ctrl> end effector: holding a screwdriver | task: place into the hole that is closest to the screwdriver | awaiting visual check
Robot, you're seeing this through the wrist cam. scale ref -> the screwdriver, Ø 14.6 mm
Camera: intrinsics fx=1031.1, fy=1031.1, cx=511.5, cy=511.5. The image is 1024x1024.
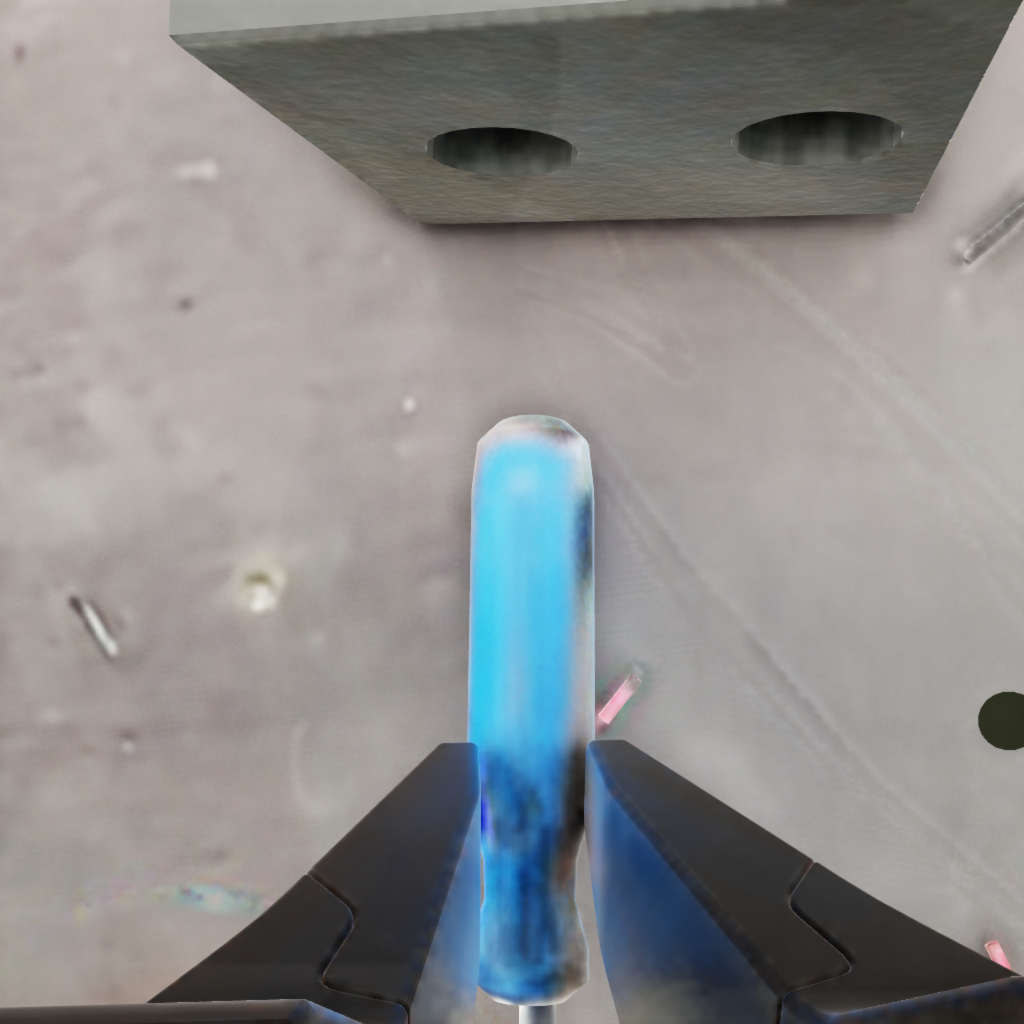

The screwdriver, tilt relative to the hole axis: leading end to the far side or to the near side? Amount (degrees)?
17 degrees to the far side
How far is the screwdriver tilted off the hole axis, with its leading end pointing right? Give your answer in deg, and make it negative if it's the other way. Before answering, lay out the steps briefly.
Leading end at (533, 422)
50 mm back along its center line: (530, 852)
If it were straight, that would be at (517, 826)
The difference has a component of 11.2 px right
At about 8.55 px/mm, that's 11.2 / 8.55 = 1.3 mm
Its tail end leans asin(1.3 / 50) = 1° that way, so its leading end points left
Final answer: -1
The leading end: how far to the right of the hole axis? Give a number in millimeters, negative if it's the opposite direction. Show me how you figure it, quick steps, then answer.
Leading end at (533, 422), hole at (502, 153)
Gap along the axis ≈ 31.9 mm
Pushed straight in, it lands at (543, 158)
Its miss has a component of 41.3 px right
Scale that way ≈ 8.31 px/mm
Offset = 41.3 / 8.31 = 5.0 mm
Final answer: 5.0
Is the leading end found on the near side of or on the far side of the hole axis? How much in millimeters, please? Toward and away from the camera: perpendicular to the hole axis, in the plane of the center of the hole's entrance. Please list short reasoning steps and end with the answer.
Leading end at (533, 422), hole at (502, 153)
Gap along the axis ≈ 31.9 mm
Pushed straight in, it lands at (543, 158)
Its miss has a component of 3.8 px to the far side
Scale that way ≈ 2.56 px/mm
Offset = 3.8 / 2.56 = 1.5 mm
Final answer: 1.5 mm to the far side
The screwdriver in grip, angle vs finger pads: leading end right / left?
right
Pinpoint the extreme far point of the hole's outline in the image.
(502, 175)
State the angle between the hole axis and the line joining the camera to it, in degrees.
73
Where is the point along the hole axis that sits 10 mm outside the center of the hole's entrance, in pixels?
(498, 237)
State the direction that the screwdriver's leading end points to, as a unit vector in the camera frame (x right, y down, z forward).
[0.01, -0.97, 0.26]
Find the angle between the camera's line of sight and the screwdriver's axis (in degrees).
70
